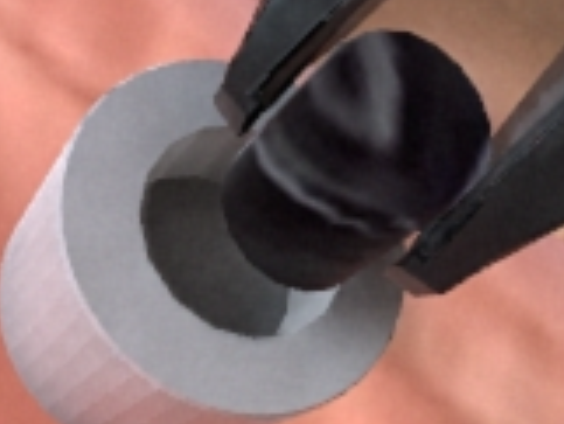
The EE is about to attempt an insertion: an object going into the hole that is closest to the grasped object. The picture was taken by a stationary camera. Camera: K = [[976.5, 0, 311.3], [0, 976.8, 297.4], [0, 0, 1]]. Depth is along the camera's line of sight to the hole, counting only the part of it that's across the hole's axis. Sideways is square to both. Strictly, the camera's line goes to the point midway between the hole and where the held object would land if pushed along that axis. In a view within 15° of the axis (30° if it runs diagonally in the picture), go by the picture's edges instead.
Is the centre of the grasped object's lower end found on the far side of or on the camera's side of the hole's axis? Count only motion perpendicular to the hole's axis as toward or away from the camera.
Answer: far side

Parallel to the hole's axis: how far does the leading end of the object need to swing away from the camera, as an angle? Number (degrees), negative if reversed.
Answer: +3

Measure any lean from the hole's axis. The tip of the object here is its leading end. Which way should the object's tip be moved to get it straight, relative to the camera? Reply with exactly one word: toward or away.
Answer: away

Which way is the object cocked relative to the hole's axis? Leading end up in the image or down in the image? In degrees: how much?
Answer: 1° down

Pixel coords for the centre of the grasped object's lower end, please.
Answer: (298, 213)

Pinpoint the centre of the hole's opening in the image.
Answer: (248, 228)

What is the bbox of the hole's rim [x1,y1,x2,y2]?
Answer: [138, 126, 347, 338]

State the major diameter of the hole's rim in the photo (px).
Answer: 229

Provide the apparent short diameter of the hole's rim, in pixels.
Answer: 190

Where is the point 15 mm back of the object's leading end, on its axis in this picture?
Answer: (392, 132)

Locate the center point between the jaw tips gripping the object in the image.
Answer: (318, 206)

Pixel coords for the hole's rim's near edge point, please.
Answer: (168, 293)

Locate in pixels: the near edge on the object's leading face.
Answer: (244, 257)

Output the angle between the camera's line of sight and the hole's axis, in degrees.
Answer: 33

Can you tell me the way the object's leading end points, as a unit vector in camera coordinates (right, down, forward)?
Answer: [-0.48, 0.34, 0.81]

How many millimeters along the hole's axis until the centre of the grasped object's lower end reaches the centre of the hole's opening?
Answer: 6 mm

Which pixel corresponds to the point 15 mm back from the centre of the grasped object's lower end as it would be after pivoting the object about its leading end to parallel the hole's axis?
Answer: (389, 141)

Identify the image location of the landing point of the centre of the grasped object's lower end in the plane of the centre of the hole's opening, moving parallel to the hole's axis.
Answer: (271, 234)

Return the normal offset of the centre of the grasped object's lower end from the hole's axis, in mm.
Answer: 2
